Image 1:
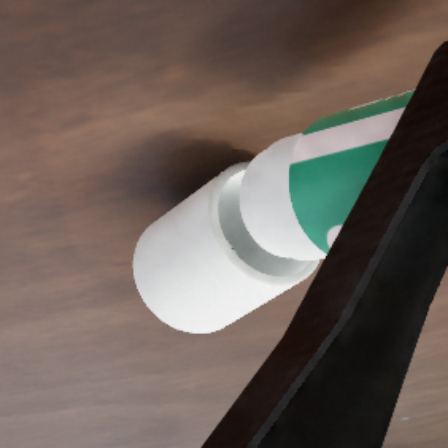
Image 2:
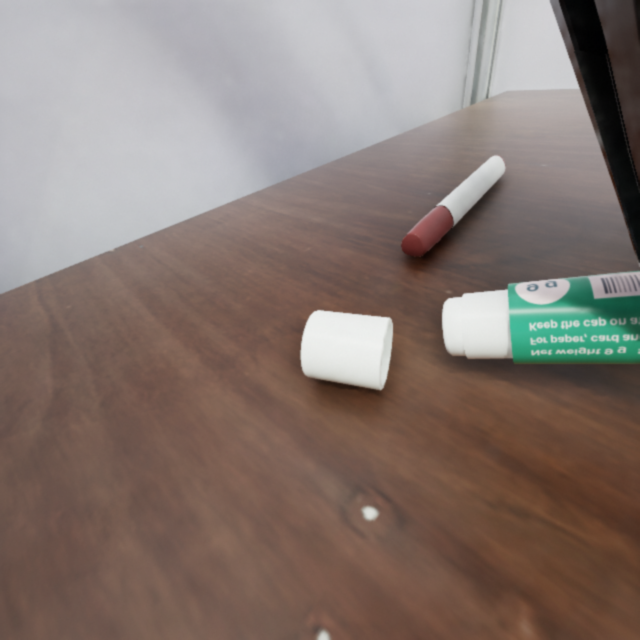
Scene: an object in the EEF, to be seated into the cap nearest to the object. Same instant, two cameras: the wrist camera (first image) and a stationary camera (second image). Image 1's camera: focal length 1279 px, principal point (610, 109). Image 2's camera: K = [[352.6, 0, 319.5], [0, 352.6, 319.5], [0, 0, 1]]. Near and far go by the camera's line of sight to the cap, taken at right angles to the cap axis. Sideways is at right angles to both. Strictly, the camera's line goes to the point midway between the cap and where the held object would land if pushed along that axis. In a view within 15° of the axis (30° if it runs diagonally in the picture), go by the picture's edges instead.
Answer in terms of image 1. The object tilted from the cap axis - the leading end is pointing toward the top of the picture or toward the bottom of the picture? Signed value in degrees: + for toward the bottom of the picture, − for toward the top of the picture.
-13
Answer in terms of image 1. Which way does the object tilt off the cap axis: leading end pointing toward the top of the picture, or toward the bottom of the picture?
Up
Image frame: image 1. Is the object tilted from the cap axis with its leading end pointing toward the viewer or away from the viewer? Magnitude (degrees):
Away, 9°
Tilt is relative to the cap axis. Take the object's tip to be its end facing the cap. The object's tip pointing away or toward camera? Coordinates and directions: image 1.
away
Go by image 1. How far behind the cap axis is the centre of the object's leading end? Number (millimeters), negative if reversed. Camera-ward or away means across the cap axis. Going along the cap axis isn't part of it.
-9.1
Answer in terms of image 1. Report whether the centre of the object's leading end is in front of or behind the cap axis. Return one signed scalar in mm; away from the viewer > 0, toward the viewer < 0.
-9.1
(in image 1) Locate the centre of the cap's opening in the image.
(269, 221)
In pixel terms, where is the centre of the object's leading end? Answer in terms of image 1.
(283, 202)
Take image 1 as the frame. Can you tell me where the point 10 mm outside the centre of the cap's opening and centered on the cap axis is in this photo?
(310, 194)
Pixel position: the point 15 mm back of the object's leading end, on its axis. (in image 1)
(354, 186)
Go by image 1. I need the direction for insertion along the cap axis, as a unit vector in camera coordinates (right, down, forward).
[-0.72, 0.43, 0.54]
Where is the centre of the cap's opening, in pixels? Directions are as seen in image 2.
(386, 354)
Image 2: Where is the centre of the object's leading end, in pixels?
(447, 327)
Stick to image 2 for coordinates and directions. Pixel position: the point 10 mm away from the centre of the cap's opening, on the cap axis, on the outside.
(425, 359)
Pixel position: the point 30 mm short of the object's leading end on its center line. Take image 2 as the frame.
(591, 319)
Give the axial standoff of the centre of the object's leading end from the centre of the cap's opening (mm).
14.5 mm
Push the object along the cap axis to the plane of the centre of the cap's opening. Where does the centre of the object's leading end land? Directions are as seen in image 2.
(391, 320)
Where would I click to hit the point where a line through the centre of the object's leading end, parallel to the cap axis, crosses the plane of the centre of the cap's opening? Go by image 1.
(222, 243)
